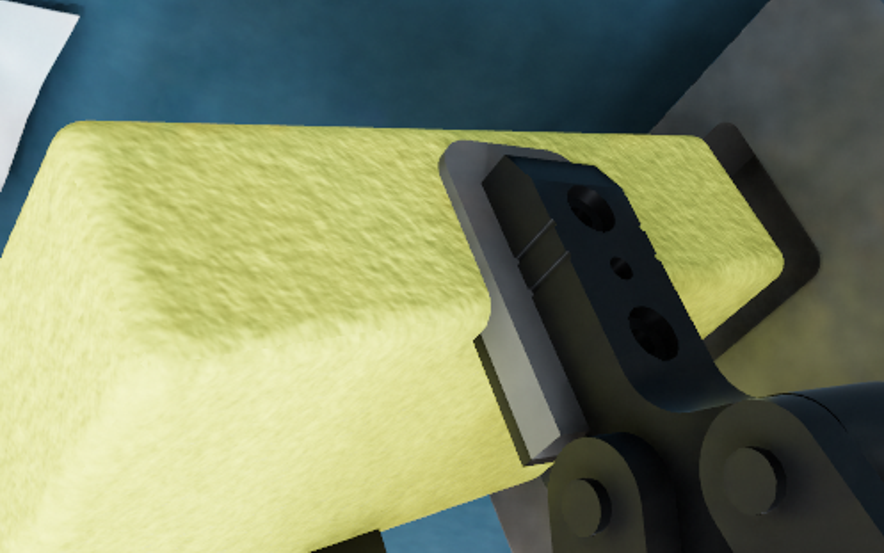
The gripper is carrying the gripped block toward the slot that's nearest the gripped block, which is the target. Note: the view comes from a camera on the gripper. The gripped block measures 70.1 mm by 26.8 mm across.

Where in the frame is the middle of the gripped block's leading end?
[614, 318]
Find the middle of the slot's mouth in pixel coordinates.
[633, 319]
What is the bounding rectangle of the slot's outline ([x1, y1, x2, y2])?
[490, 113, 828, 499]
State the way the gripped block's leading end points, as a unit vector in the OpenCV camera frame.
[0.67, -0.03, 0.74]
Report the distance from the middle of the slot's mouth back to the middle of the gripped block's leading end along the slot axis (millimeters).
3.9
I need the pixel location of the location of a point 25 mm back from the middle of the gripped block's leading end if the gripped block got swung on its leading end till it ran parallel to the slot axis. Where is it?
[504, 323]
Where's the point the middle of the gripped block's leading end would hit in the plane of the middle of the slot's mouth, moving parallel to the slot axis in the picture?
[629, 318]
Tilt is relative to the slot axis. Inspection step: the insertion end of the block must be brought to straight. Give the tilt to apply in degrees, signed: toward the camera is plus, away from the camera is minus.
3°
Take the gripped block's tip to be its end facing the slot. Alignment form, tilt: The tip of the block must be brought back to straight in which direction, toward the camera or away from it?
The tip must be brought back 3° toward the camera.
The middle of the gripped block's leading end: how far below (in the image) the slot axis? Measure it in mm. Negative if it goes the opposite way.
-0.3
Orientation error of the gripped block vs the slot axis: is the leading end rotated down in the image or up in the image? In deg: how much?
6° up
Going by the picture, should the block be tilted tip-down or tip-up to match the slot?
tip-down
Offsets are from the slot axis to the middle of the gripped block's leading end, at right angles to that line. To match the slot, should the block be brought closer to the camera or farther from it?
Closer
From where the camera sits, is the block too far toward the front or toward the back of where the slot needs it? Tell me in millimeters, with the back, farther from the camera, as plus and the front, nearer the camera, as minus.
+0.8 mm
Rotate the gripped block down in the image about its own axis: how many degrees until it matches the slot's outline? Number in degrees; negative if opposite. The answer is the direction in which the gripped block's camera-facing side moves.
-1
